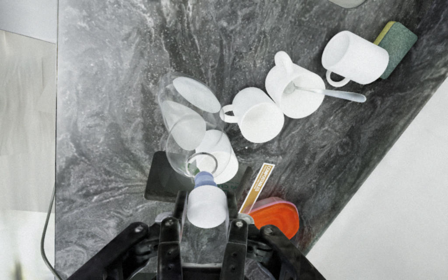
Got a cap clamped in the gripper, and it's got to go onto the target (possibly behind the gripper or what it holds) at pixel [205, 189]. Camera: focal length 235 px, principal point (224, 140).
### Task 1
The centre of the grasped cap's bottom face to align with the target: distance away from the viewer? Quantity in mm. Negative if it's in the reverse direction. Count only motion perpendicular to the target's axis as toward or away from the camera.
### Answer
-2

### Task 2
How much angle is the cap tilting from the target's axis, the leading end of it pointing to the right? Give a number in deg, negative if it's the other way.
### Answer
+8

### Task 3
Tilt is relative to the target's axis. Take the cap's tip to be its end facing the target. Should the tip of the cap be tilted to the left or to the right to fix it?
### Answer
The tip should be tilted to the left.

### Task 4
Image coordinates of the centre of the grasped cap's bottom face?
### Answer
(207, 199)

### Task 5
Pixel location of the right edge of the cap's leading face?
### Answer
(226, 197)

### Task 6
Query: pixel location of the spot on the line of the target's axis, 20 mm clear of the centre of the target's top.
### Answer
(208, 207)

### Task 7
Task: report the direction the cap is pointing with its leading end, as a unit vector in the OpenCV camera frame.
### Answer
[-0.04, -0.53, 0.85]

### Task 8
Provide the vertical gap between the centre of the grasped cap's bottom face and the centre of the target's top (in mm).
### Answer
9 mm

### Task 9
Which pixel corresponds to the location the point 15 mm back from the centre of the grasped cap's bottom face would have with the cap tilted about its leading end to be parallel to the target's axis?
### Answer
(209, 212)
